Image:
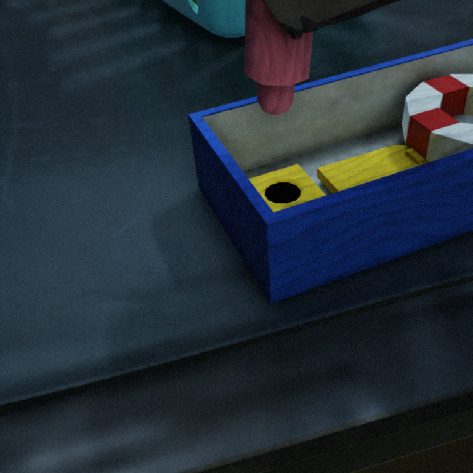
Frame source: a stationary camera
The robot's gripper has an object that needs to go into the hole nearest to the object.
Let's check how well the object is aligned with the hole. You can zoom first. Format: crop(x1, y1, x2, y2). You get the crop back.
crop(140, 10, 410, 280)
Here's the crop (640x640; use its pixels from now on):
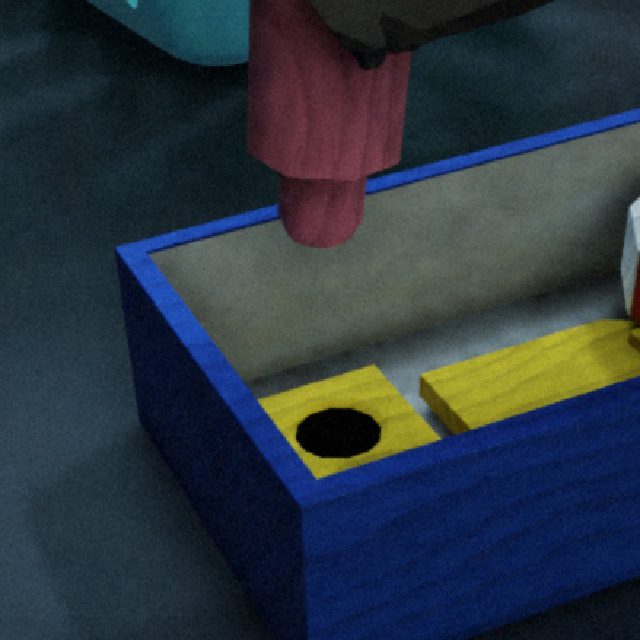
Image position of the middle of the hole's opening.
(338, 427)
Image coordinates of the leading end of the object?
(319, 232)
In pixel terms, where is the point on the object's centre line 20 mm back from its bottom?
(329, 67)
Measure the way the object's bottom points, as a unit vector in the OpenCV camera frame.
[-0.01, 0.74, 0.67]
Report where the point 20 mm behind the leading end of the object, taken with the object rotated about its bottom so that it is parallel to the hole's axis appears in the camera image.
(314, 67)
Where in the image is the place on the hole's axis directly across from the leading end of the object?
(333, 230)
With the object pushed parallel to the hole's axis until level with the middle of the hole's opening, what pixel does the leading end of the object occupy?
(325, 428)
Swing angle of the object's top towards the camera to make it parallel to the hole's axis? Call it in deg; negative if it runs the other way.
0
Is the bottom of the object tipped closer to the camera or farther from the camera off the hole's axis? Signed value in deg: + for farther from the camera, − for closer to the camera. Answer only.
0
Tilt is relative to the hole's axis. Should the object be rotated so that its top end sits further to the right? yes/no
no
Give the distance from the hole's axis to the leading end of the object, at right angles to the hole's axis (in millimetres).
1.7 mm
